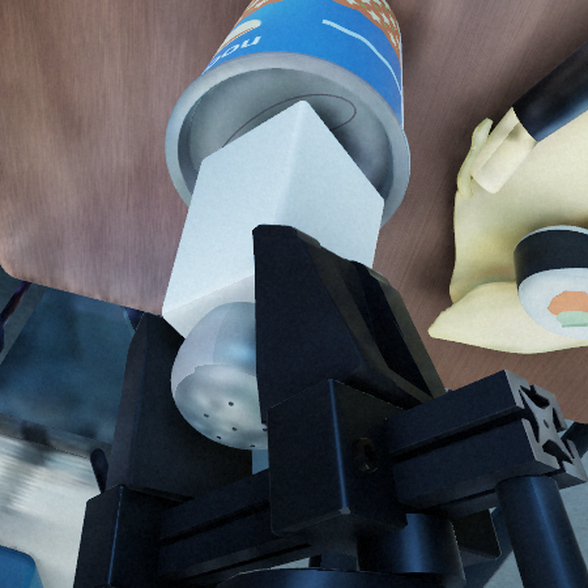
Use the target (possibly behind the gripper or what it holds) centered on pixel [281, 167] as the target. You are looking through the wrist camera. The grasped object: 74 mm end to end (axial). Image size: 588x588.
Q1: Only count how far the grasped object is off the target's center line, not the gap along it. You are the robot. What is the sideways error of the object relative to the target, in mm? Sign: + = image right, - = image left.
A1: +3.5 mm

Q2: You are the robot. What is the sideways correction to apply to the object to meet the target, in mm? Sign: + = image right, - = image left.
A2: -3.5 mm

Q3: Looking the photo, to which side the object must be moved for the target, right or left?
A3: Left

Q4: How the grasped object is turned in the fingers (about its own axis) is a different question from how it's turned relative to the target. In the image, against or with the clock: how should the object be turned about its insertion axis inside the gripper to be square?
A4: against the clock

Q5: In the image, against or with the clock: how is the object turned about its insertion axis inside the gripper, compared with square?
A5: with the clock
